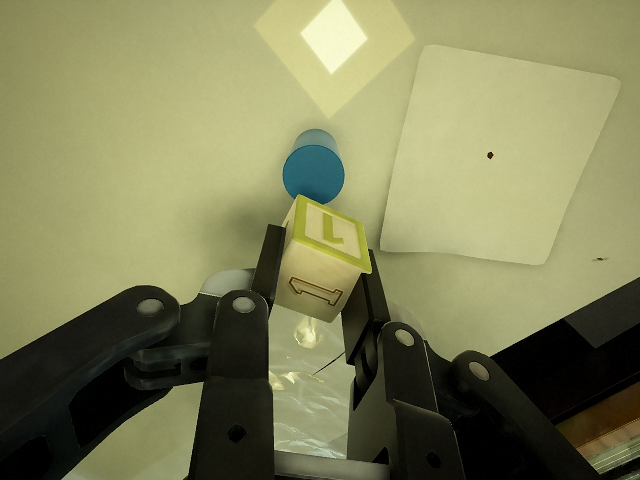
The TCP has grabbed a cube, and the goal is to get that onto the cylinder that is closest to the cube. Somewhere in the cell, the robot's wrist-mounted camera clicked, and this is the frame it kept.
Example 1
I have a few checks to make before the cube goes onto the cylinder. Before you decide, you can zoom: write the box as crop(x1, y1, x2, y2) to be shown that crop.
crop(180, 120, 430, 370)
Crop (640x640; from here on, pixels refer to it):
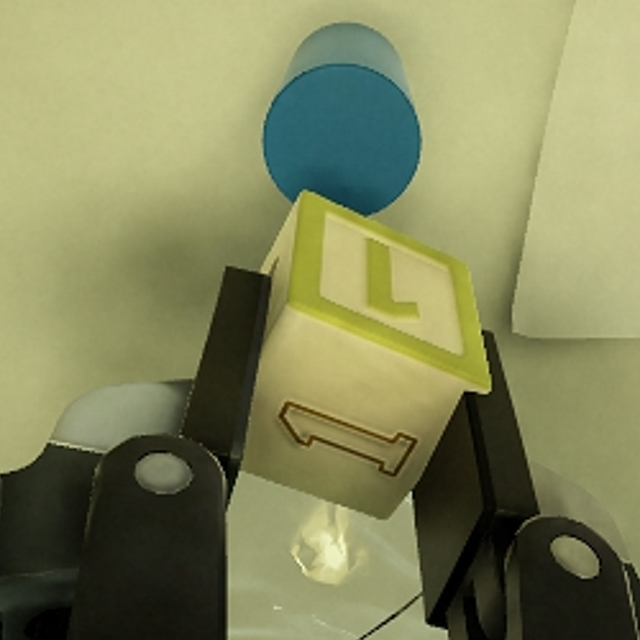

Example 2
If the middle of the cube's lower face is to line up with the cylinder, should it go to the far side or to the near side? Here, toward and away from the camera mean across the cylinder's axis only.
near side

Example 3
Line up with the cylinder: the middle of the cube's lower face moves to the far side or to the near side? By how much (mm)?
near side, 18.5 mm

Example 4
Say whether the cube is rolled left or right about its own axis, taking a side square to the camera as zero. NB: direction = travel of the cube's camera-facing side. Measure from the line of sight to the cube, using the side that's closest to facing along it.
right

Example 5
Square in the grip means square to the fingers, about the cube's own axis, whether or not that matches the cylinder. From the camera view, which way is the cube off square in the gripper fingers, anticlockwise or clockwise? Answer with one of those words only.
clockwise

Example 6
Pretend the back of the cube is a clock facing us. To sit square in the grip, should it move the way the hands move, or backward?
It should move backward, 10°.

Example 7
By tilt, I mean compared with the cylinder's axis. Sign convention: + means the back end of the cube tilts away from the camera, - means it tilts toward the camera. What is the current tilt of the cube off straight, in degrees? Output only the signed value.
+11

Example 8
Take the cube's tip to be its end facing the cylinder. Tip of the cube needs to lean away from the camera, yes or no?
Yes

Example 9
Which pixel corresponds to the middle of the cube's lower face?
(346, 296)

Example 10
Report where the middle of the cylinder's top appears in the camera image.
(341, 146)

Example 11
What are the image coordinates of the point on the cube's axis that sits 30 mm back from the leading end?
(340, 427)

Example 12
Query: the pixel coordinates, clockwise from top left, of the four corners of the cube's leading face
(302, 185), (472, 259), (382, 389), (228, 331)

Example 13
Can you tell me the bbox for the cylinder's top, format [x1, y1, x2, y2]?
[263, 64, 421, 220]

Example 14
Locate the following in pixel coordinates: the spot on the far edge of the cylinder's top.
(338, 222)

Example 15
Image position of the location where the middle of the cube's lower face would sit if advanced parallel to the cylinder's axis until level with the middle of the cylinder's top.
(347, 242)

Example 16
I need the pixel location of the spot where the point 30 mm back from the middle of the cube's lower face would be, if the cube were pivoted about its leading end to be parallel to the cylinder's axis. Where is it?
(343, 394)
